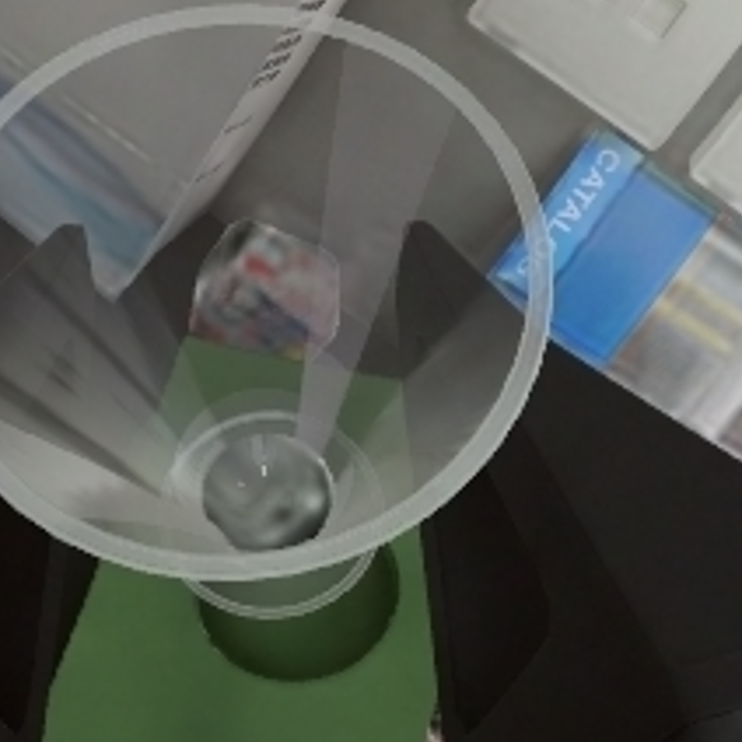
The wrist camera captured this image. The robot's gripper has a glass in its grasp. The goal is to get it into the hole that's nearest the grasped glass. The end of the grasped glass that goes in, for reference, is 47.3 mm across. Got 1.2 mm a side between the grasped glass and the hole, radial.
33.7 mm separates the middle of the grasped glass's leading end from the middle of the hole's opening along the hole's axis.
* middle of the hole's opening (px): (295, 586)
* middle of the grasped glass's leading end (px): (270, 513)
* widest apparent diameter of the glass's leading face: 225 px
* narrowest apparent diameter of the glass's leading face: 205 px
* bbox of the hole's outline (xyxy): [191, 493, 400, 681]
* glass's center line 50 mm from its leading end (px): (263, 472)
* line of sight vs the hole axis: 7 degrees
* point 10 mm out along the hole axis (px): (295, 581)
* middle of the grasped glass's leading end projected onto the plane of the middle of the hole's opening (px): (274, 540)
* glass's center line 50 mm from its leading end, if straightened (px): (262, 451)
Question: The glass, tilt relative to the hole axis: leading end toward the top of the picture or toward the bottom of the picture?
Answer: up
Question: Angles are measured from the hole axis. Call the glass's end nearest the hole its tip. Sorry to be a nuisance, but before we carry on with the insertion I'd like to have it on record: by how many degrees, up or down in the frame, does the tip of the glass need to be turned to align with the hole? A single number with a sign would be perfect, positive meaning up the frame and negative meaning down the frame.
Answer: -4°
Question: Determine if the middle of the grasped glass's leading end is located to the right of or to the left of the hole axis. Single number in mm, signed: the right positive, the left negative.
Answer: -4.8
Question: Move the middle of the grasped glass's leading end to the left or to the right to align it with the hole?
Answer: right
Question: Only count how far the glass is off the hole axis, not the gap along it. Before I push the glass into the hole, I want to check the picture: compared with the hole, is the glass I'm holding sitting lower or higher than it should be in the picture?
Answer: higher
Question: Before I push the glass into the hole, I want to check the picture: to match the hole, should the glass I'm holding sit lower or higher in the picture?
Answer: lower
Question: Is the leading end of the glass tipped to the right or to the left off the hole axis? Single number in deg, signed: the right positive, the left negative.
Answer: 0
